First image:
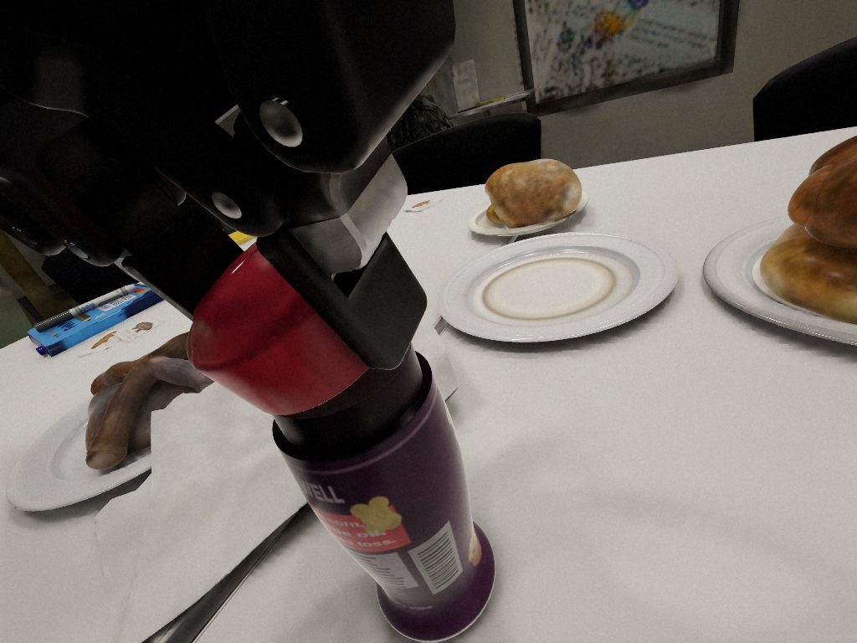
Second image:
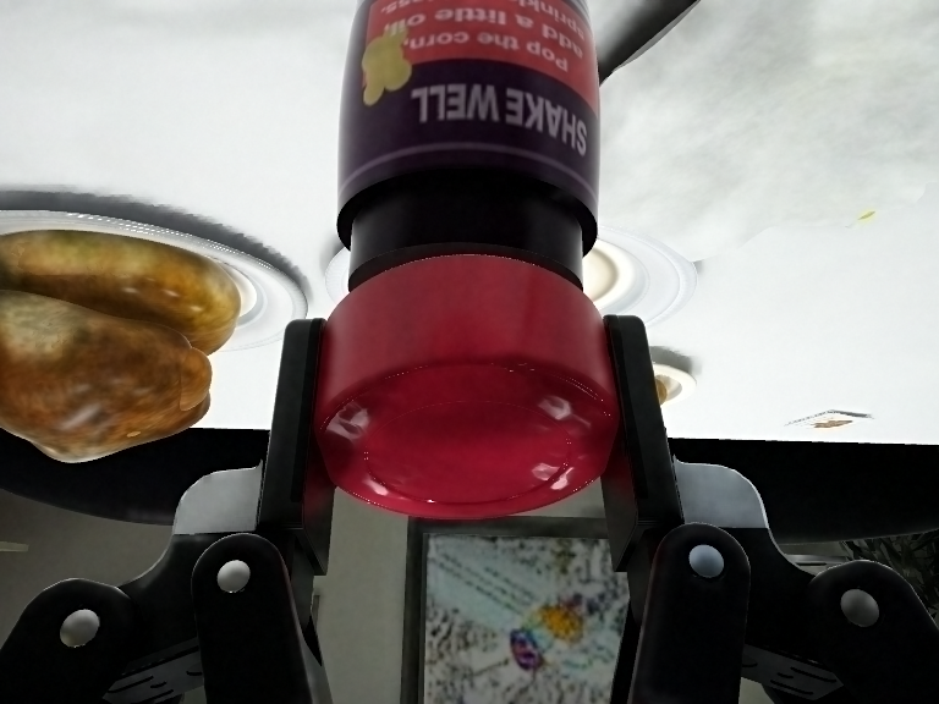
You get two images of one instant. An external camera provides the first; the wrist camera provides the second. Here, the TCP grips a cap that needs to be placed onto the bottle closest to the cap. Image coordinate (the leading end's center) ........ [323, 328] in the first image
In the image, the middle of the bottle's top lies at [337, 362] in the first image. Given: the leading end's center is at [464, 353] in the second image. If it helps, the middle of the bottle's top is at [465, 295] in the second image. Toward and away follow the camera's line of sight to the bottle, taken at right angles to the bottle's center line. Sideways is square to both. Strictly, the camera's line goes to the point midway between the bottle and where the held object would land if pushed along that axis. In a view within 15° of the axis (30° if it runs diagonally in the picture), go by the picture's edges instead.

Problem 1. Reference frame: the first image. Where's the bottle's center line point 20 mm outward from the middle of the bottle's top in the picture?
[308, 299]

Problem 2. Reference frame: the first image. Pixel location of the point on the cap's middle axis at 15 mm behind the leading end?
[283, 291]

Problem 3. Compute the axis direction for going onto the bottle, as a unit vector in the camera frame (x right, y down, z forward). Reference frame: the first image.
[0.26, 0.84, 0.48]

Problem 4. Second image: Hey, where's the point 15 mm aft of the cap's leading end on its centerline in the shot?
[467, 426]

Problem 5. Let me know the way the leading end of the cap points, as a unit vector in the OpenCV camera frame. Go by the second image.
[-0.03, -0.79, 0.61]

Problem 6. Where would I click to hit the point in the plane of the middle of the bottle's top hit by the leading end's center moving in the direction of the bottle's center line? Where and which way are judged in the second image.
[465, 295]

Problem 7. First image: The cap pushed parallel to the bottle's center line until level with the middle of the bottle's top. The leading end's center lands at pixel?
[338, 361]

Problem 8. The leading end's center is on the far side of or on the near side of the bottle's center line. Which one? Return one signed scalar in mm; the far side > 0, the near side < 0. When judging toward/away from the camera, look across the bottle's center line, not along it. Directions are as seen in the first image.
+0.2

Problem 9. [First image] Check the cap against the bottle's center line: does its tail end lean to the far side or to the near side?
Near side
